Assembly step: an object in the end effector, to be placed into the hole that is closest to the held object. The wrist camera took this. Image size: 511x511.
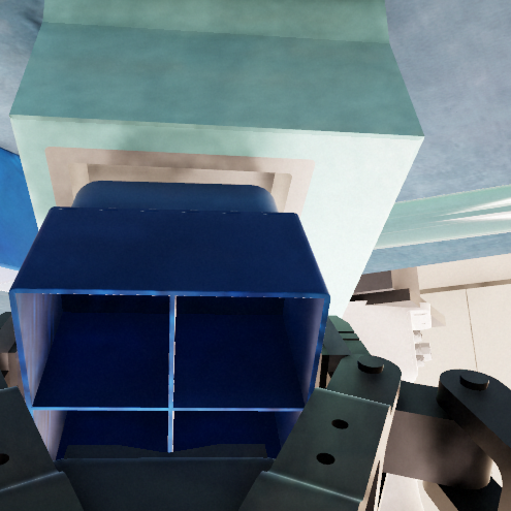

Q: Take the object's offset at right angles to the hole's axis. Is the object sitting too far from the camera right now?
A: No
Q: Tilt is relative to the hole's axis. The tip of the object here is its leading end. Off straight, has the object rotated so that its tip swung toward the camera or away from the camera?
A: Away from the camera
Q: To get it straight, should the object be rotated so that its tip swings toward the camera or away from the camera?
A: Toward the camera
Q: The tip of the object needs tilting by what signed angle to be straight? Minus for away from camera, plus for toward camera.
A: +21°
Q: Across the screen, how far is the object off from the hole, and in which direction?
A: 0.8 mm to the left
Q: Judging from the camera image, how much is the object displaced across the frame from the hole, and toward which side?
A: 0.8 mm toward the left
